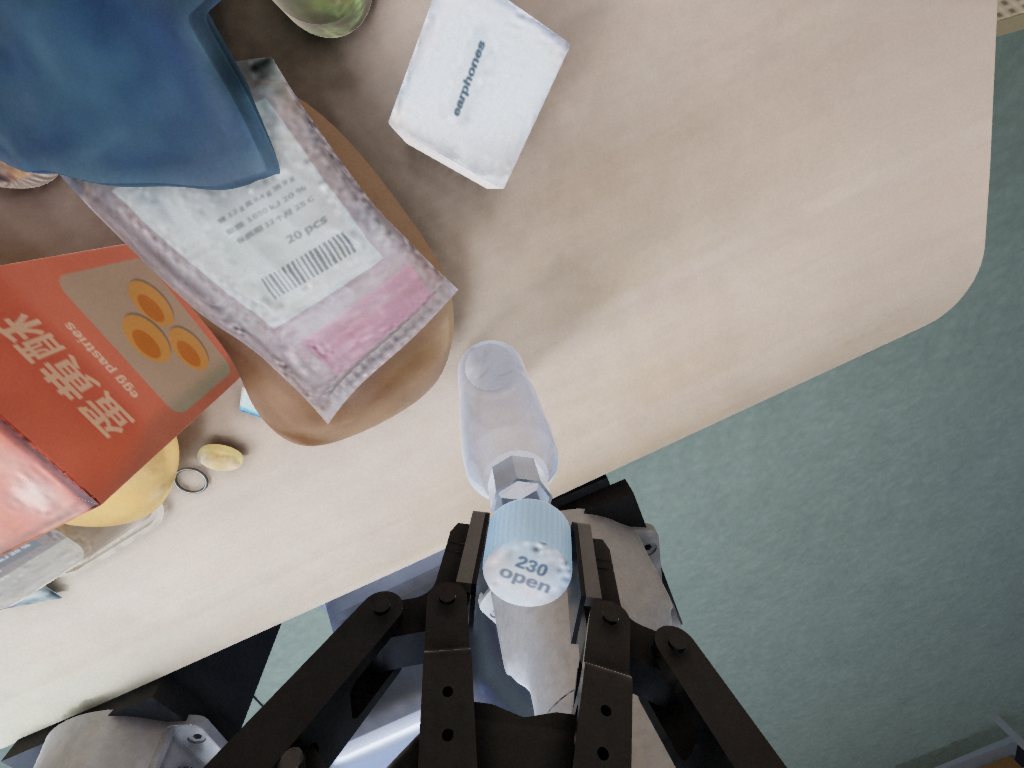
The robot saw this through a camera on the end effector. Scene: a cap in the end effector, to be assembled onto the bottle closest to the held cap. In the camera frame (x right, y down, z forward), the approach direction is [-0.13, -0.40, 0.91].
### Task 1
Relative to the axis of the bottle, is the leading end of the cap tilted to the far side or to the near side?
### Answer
far side
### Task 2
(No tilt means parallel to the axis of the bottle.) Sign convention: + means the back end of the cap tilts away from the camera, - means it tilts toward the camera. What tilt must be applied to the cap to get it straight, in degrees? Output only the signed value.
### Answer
+5
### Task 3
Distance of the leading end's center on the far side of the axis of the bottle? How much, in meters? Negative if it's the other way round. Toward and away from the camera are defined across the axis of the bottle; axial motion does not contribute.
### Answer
-0.003
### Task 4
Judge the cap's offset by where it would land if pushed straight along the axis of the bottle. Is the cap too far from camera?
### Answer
No
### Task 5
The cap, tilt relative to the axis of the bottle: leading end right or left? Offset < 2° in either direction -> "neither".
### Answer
right
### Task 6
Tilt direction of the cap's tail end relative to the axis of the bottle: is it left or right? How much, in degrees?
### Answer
left, 11°
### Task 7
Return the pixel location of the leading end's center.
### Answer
[528, 532]
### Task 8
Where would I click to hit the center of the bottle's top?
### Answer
[521, 503]
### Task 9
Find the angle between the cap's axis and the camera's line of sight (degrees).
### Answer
40°
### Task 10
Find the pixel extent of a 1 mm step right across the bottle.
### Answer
2.2
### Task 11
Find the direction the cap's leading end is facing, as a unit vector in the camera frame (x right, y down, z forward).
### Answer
[0.07, -0.36, 0.93]
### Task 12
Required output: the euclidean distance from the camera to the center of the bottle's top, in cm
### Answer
20.7 cm
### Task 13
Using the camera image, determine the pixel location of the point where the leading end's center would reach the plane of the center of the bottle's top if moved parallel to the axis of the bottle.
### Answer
[520, 497]
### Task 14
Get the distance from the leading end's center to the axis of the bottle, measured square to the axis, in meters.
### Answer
0.003 m
